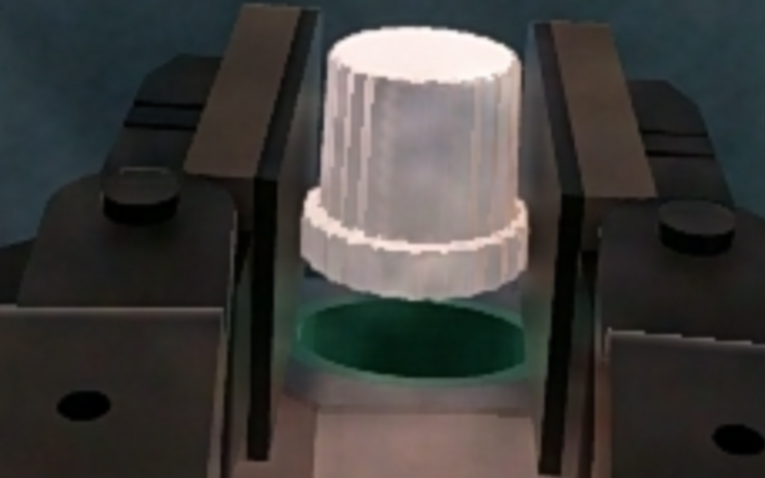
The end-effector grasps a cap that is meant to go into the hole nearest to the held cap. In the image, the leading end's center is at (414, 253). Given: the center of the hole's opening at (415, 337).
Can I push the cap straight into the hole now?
Not yet. Swing the cap's back end 8° away from the camera, pivoting on its leading end. Move the cap 1 mm right and 5 mm away from the camera. Then slide it straight in.
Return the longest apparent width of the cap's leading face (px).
233
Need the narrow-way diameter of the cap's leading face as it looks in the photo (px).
94
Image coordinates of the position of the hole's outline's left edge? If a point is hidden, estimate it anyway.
(296, 329)
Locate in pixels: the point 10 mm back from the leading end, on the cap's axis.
(420, 139)
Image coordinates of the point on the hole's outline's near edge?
(413, 378)
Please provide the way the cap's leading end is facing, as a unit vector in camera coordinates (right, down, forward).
[-0.05, 0.98, 0.20]
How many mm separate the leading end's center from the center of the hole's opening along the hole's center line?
9 mm
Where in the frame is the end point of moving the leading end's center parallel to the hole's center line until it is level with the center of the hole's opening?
(407, 357)
